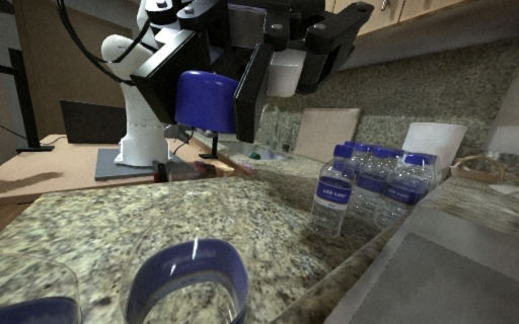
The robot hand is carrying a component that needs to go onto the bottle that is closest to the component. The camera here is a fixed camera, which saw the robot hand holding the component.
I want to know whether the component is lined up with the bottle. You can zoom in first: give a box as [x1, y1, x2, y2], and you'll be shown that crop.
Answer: [120, 70, 290, 240]
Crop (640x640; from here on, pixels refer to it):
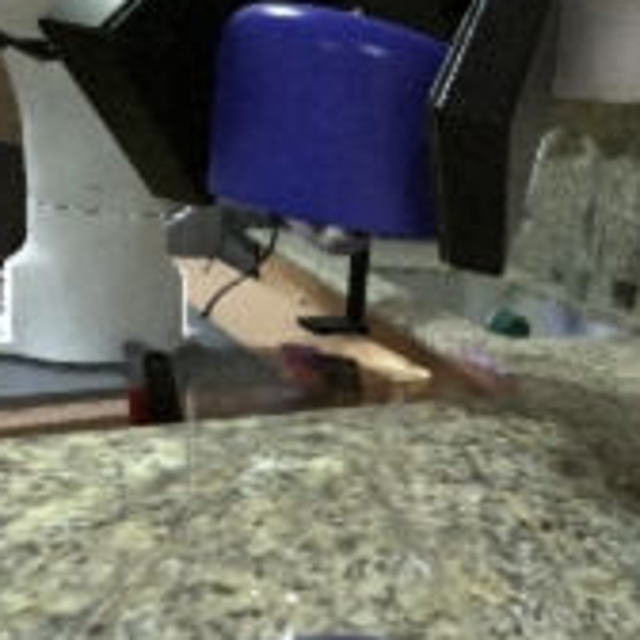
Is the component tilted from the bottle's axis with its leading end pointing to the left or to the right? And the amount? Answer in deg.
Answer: 3° left
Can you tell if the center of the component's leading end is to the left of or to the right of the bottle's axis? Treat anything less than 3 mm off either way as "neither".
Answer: right
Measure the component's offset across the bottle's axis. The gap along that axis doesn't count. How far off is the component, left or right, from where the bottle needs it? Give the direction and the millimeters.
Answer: 4.7 mm right
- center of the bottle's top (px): (301, 387)
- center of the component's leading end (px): (351, 215)
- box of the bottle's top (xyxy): [186, 358, 401, 426]
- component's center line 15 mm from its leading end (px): (366, 86)
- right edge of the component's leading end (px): (473, 236)
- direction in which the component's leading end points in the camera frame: [-0.19, 0.95, 0.25]
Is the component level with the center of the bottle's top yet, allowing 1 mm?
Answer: no
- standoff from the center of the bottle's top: 22.1 mm
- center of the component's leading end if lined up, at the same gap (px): (310, 211)
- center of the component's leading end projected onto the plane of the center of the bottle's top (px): (339, 385)
